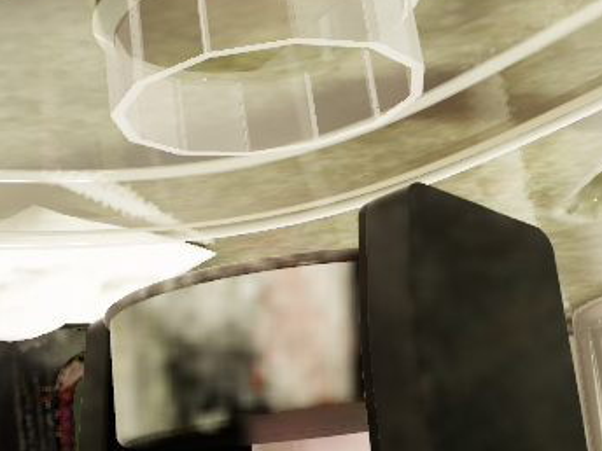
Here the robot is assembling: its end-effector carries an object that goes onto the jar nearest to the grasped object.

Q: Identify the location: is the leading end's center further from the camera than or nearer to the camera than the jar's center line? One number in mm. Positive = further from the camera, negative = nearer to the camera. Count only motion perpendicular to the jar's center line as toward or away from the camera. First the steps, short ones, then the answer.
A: Leading end at [301, 296], jar at [269, 105]
Gap along the axis ≈ 22.7 mm
Pushed straight on, it lands at [274, 110]
Its miss has a component of 5.9 px further from the camera
Scale that way ≈ 2.87 px/mm
Offset = 5.9 / 2.87 = 2.1 mm
Final answer: 2.1
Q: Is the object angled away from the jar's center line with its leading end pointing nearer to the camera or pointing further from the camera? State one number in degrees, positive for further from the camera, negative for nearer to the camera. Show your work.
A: Leading end at [301, 296]
10 mm back along its center line: [313, 386]
If it were straight, that would be at [314, 386]
The difference has a component of 0.1 px nearer to the camera
At about 0.88 px/mm, that's 0.1 / 0.88 = 0.1 mm
Its back end leans asin(0.1 / 10) = 1° that way, so its leading end points further from the camera
Final answer: 1
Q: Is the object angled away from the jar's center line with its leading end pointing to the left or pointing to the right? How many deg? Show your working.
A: Leading end at [301, 296]
10 mm back along its center line: [313, 386]
If it were straight, that would be at [314, 386]
The difference has a component of 0.8 px to the left
At about 9.11 px/mm, that's 0.8 / 9.11 = 0.1 mm
Its back end leans asin(0.1 / 10) = 1° that way, so its leading end points to the right
Final answer: right, 1°
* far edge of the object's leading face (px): [305, 328]
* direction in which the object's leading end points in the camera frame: [-0.10, -0.92, 0.38]
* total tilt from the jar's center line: 1°
